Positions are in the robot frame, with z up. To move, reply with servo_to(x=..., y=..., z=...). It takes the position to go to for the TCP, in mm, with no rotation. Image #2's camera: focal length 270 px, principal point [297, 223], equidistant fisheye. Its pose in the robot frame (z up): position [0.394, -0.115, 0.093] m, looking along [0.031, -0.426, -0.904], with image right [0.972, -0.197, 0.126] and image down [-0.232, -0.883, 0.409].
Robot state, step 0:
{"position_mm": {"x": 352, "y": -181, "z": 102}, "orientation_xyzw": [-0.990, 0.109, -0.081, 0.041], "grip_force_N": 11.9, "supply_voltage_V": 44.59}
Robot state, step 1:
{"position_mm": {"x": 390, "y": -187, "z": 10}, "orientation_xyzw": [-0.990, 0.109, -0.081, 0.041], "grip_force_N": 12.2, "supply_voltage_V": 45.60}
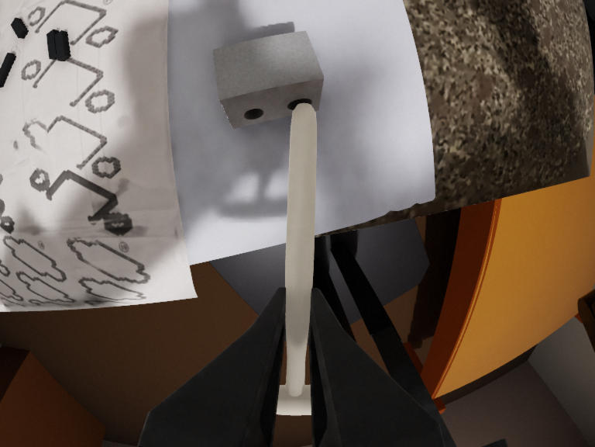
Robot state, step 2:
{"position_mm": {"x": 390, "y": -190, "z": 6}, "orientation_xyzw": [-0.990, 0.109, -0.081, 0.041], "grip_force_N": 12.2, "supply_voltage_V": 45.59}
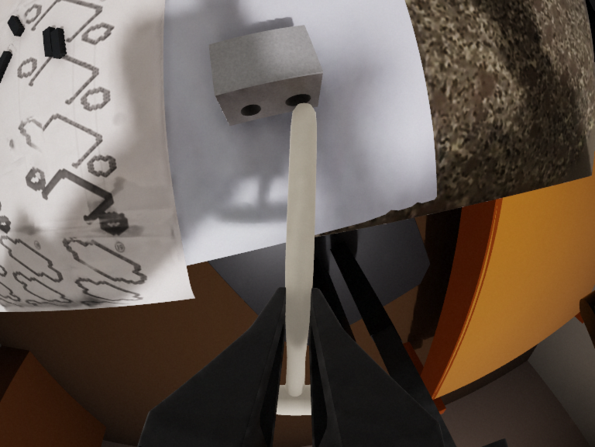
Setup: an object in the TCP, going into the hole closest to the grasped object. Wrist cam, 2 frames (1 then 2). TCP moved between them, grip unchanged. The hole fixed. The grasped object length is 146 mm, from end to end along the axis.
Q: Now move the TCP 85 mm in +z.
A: servo_to(x=390, y=-190, z=91)
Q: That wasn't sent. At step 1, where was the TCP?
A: {"x": 390, "y": -187, "z": 10}
